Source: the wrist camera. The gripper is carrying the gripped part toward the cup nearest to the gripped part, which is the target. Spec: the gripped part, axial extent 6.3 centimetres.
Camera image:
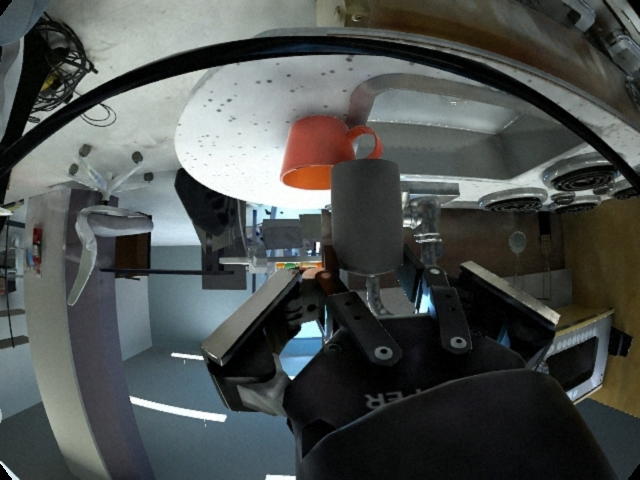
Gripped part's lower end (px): (364, 169)
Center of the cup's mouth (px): (320, 179)
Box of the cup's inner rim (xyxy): [282, 166, 357, 189]
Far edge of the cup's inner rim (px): (323, 189)
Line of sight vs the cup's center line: 72 degrees
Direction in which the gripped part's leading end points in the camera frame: [-0.03, -1.00, 0.03]
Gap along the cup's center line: 3.4 mm
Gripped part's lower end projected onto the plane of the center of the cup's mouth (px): (364, 164)
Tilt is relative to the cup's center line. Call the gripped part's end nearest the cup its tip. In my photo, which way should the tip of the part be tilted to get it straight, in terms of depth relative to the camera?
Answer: Away from the camera
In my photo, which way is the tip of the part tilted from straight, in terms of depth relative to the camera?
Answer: Toward the camera
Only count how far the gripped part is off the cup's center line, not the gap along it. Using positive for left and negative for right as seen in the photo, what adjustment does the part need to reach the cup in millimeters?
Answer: +29.9 mm
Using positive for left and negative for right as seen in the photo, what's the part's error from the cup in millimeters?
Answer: -29.9 mm
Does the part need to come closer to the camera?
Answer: No.
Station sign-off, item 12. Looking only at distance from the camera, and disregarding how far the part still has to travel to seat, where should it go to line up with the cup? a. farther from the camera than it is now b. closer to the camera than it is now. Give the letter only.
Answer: a
